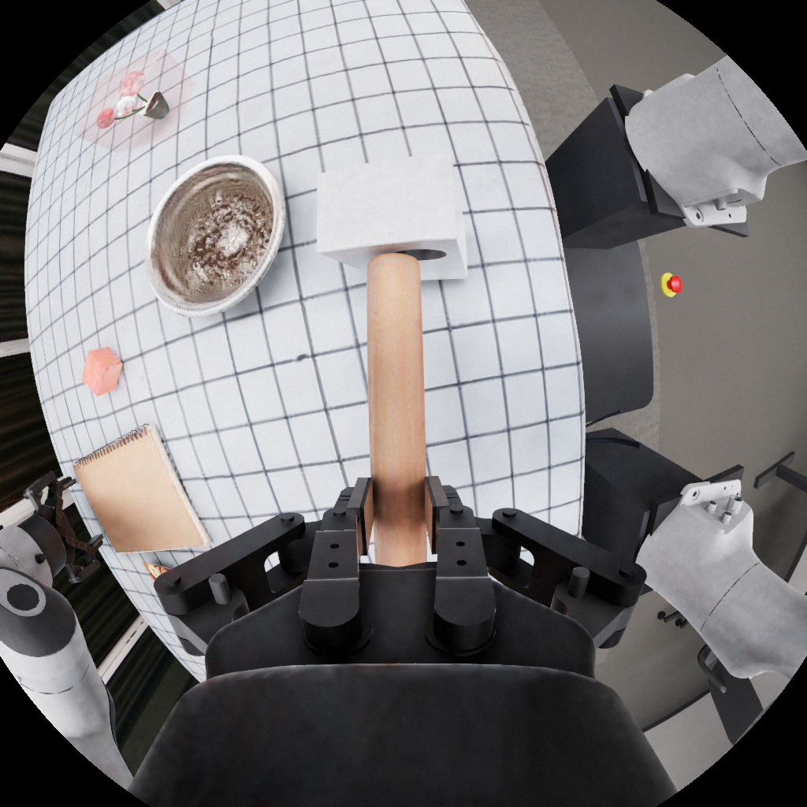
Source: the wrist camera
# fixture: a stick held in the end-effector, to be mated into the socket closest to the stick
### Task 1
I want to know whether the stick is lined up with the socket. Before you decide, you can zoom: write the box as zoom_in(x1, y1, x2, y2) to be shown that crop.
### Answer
zoom_in(270, 150, 530, 410)
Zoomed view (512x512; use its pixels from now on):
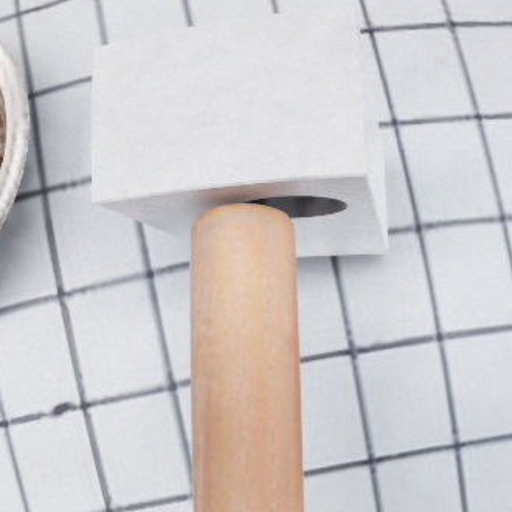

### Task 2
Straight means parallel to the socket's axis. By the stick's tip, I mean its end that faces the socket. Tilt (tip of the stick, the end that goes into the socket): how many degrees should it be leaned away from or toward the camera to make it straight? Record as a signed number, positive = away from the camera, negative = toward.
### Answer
-13°

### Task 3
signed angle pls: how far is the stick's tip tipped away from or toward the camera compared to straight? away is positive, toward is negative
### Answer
+13°

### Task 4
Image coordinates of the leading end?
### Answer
x=241, y=218

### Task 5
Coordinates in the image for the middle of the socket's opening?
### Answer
x=290, y=207

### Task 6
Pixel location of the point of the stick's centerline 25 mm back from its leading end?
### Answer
x=243, y=308

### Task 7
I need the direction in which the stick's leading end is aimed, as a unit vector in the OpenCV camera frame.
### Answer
[-0.03, -1.00, -0.01]

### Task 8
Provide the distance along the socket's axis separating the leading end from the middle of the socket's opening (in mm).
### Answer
3.1

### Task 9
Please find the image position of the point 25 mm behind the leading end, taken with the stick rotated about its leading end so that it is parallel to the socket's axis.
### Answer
x=244, y=311

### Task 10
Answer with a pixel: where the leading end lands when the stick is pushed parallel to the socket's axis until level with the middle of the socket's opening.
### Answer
x=241, y=207

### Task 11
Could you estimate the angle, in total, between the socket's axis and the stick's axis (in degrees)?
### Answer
13
